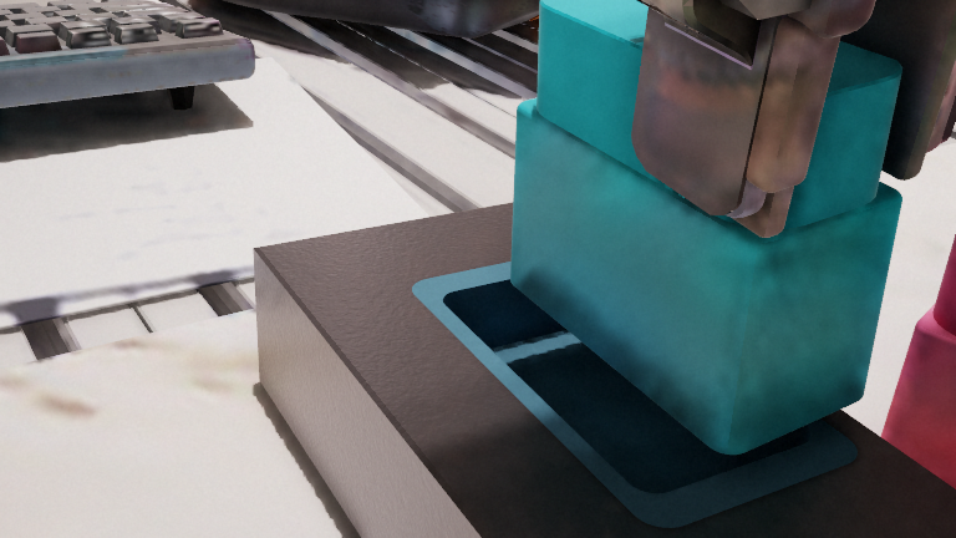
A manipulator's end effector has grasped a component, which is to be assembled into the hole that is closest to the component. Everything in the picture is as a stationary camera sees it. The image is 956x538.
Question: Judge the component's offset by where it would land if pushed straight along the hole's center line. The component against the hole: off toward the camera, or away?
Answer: away
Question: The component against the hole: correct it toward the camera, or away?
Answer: toward the camera
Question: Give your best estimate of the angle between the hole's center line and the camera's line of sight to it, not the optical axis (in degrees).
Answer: 59 deg
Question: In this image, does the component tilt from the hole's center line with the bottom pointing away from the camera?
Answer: Yes
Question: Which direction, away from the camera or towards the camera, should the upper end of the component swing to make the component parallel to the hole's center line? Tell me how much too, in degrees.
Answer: Away, 4 deg
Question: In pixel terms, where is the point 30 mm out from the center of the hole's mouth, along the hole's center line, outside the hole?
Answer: [631, 207]
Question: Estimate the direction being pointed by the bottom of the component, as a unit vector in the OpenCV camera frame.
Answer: [0.00, 0.86, 0.50]
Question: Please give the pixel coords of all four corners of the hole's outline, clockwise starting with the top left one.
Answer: [435, 295], [586, 262], [822, 437], [646, 499]
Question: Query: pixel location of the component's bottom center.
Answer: [671, 331]
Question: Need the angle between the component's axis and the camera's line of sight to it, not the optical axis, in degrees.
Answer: 57 deg
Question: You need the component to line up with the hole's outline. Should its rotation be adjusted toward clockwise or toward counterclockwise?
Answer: It should be adjusted toward clockwise.
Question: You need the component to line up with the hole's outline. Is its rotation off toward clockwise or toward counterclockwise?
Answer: It's off toward counterclockwise.
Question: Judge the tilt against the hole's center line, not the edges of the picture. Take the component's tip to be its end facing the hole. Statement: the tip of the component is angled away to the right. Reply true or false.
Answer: true
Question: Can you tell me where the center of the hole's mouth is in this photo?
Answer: [610, 359]
